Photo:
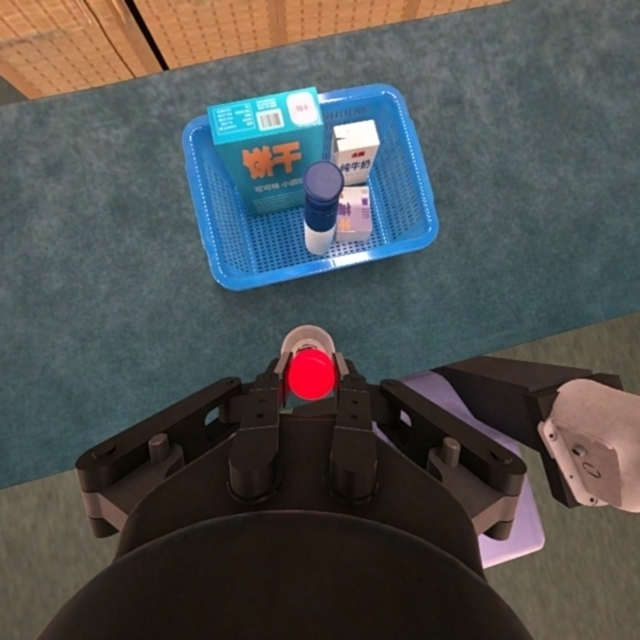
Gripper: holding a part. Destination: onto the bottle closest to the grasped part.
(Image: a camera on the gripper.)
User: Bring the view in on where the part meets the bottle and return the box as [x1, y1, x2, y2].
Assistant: [260, 320, 360, 420]
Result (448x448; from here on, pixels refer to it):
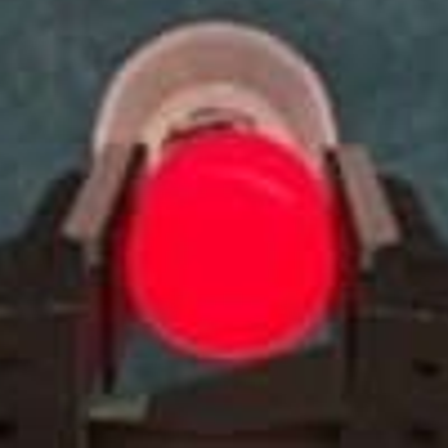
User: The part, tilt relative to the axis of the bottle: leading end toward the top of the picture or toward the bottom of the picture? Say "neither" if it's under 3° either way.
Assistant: up
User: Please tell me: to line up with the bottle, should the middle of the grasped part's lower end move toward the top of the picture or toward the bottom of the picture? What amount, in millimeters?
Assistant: up, 2 mm
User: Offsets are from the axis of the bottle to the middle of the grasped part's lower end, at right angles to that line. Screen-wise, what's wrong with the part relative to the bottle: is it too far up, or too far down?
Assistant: It's too far down on the screen.
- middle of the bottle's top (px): [215, 175]
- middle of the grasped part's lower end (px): [232, 213]
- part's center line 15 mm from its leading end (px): [231, 263]
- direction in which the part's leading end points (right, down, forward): [-0.03, -0.25, 0.97]
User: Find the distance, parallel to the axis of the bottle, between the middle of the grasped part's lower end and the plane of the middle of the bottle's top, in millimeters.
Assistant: Unclear from nearly end-on: about 27 to 46 mm. A look from the side would settle it.
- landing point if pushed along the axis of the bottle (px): [231, 187]
